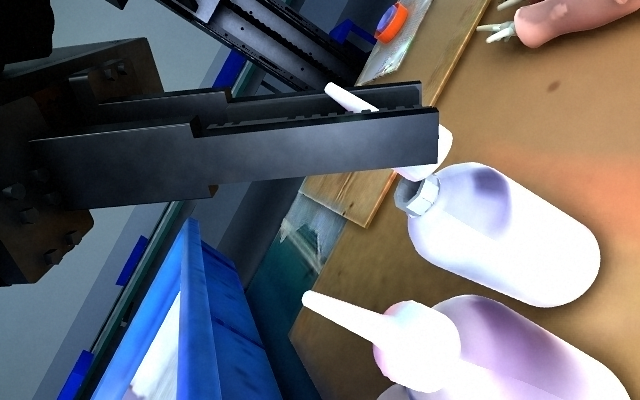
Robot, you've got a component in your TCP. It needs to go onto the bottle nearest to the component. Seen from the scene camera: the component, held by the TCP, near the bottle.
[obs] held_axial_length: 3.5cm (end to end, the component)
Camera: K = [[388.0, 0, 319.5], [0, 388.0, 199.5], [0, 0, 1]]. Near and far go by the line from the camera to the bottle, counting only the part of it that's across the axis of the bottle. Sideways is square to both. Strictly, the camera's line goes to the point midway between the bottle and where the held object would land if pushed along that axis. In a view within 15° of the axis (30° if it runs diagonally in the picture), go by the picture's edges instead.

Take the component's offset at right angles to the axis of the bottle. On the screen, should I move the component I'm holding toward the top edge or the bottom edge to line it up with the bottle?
bottom

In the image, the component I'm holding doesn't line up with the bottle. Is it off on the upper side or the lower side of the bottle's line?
upper

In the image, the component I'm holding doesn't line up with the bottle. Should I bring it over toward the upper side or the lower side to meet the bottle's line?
lower

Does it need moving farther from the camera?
Yes.
